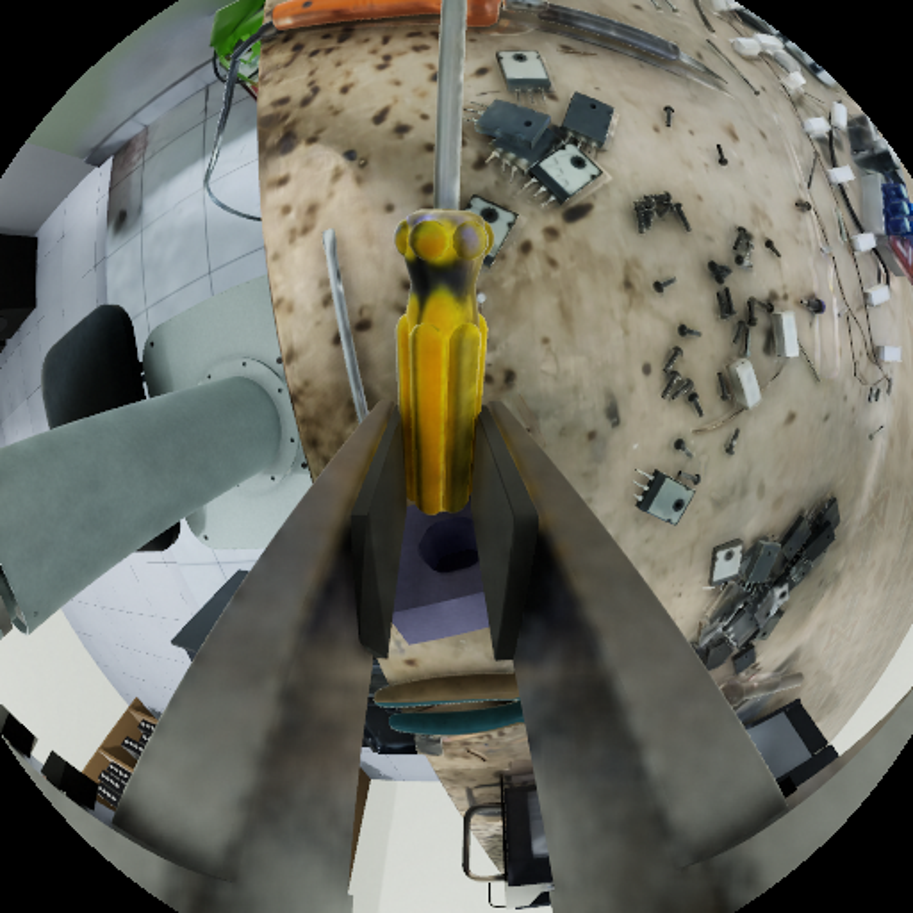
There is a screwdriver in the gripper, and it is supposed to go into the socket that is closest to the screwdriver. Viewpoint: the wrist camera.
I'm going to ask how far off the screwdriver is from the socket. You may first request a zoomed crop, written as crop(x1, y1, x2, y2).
crop(170, 260, 570, 660)
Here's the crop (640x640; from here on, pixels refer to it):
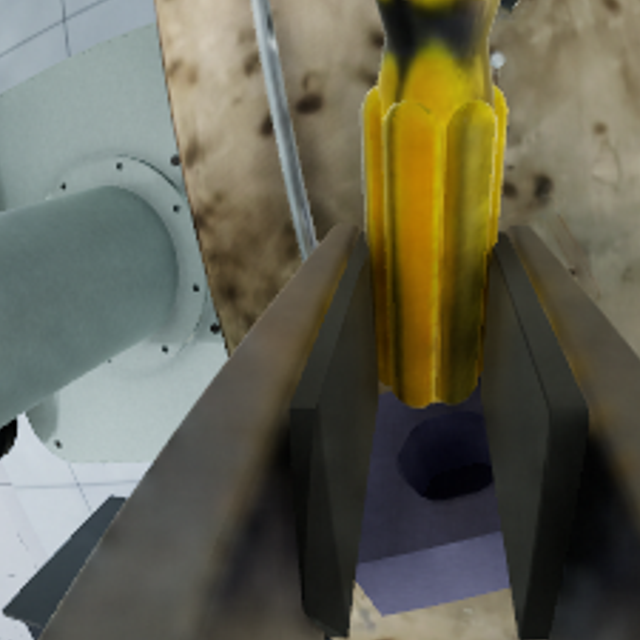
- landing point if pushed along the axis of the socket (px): [442, 420]
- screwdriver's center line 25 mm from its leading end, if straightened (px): [392, 256]

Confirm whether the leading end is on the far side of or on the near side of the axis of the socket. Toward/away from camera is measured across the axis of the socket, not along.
far side
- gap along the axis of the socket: 11 mm
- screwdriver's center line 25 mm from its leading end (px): [431, 253]
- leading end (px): [430, 379]

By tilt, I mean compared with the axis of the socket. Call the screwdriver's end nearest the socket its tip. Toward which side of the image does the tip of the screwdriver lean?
Left
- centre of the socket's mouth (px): [451, 453]
